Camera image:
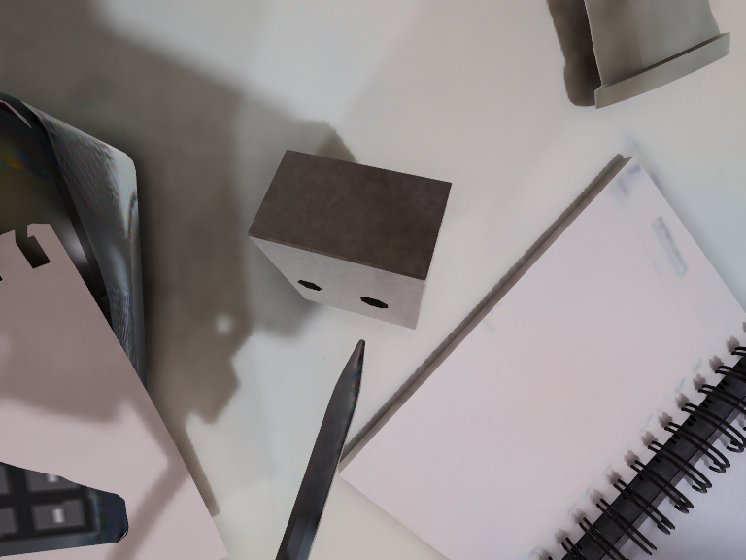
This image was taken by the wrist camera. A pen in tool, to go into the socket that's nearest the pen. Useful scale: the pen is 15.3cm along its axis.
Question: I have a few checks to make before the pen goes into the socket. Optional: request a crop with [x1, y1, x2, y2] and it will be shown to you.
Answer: [270, 280, 440, 450]
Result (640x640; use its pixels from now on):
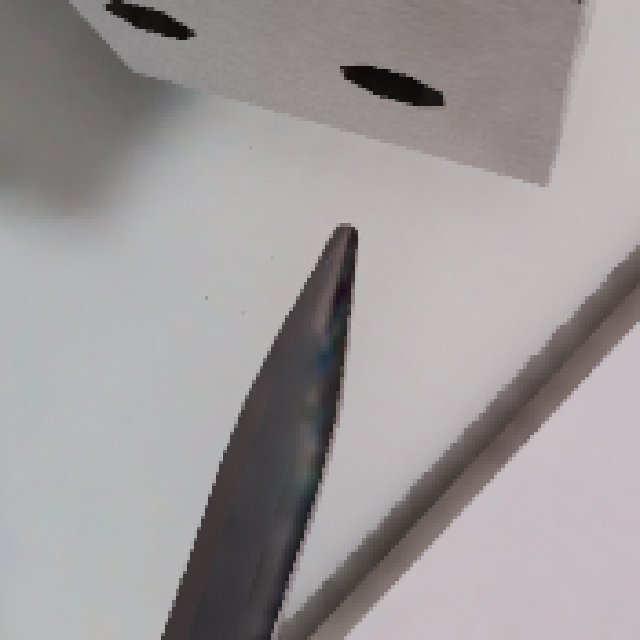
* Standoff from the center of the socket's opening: 12.1 mm
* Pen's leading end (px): (349, 224)

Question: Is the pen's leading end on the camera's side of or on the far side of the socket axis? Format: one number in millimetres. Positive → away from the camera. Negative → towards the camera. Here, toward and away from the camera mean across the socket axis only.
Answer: -3.5
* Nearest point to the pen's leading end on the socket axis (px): (347, 230)
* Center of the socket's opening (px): (392, 86)
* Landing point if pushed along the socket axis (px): (395, 75)
